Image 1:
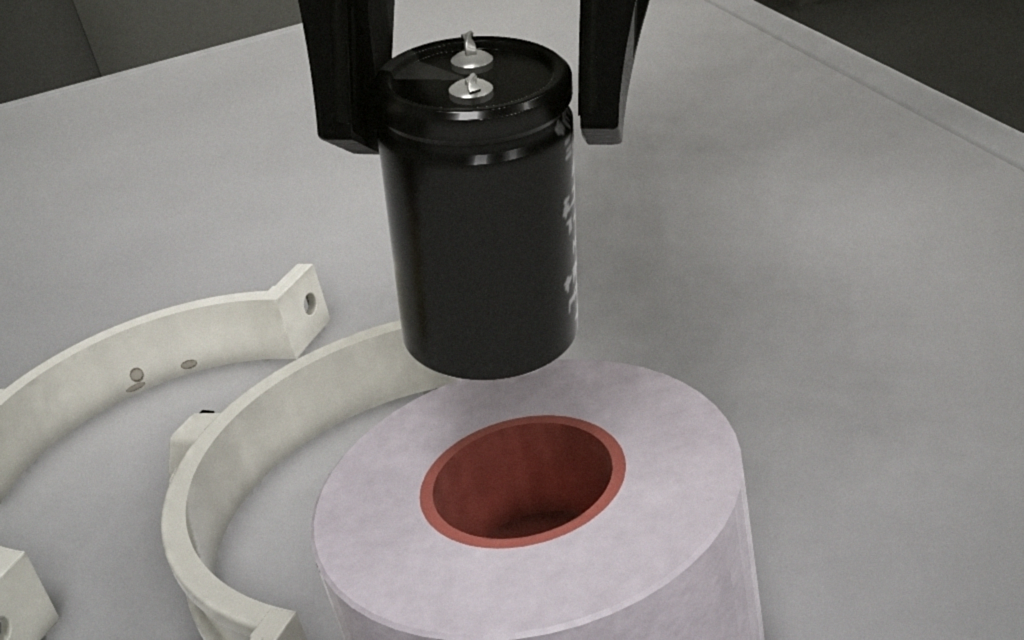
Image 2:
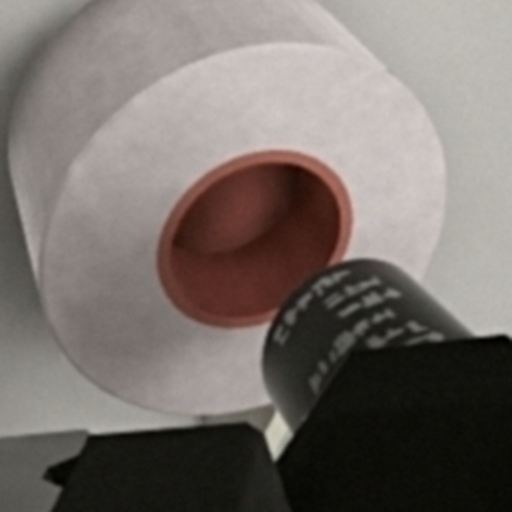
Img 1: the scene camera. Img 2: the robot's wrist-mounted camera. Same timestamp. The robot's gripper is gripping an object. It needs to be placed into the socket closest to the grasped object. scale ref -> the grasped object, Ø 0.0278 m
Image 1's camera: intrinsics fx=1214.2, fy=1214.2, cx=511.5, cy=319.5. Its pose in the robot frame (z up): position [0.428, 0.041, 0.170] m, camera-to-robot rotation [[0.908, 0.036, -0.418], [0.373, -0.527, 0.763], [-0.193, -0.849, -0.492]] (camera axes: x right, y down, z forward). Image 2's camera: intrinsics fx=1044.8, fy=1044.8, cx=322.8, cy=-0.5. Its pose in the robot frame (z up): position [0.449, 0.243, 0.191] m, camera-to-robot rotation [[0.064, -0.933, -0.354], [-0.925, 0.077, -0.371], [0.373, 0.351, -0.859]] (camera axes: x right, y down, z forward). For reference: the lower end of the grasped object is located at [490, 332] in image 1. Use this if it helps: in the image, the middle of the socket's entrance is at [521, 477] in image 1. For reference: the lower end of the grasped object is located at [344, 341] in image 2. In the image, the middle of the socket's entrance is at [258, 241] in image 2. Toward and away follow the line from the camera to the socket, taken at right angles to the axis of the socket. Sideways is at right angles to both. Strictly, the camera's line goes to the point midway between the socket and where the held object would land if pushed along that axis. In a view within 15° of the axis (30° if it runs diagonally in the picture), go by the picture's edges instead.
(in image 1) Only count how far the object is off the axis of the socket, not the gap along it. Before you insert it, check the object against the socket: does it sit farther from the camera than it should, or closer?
Closer
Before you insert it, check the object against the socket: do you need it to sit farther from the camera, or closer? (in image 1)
Farther
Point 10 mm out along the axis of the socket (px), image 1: [510, 431]
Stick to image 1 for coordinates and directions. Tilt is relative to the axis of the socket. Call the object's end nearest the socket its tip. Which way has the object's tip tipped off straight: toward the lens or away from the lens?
Away from the lens, by 6°.
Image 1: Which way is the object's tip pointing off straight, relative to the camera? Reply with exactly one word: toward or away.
away
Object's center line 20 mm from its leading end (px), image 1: [482, 223]
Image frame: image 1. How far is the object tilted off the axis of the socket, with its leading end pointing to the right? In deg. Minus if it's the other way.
-8
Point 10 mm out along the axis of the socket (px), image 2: [277, 274]
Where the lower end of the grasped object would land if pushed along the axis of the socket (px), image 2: [274, 227]
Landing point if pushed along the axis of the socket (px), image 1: [527, 489]
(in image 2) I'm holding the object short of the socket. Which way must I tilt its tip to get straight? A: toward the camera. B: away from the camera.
A
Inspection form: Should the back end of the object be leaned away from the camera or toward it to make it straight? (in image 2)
The back end should be leaned 8° away from the camera.
